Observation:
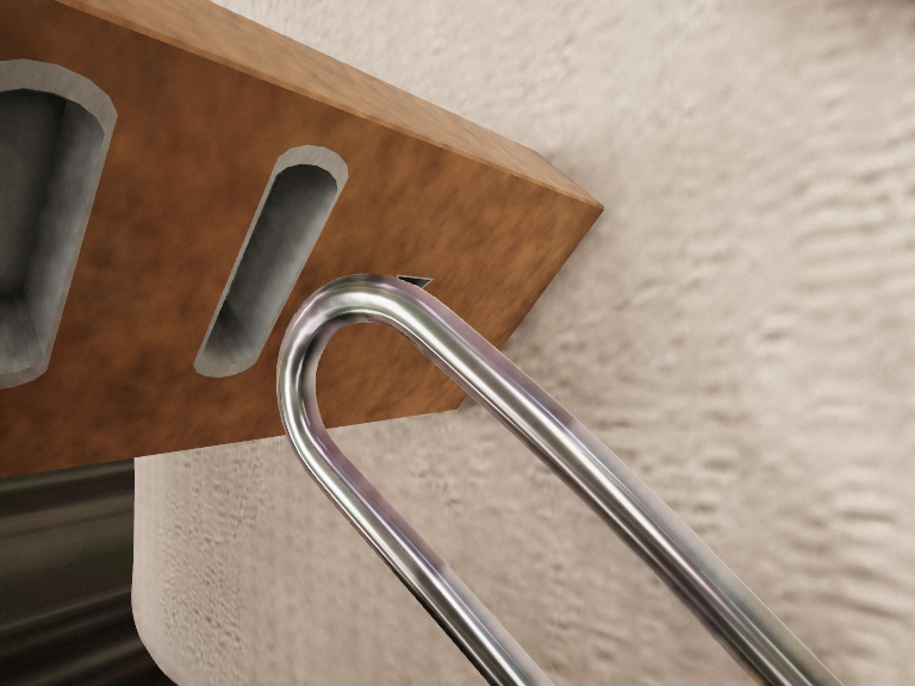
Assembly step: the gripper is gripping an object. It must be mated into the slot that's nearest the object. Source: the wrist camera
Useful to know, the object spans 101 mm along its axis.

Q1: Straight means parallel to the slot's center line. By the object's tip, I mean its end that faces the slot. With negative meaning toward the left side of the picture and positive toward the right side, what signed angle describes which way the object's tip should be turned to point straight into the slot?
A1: +9°

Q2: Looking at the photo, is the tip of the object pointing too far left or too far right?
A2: It's pointing too far left.

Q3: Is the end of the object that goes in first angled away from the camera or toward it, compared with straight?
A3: toward

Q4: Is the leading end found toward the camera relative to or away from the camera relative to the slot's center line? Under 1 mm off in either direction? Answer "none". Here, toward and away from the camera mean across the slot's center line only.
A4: toward

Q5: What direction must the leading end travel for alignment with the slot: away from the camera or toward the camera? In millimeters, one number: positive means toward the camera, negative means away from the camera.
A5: -4.2
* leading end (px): (294, 318)
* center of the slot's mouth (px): (267, 275)
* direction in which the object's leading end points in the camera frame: [-0.69, -0.67, 0.26]
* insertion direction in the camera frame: [-0.56, -0.67, 0.48]
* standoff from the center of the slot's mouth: 12.9 mm
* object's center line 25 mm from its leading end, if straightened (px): (395, 476)
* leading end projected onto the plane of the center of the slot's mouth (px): (254, 256)
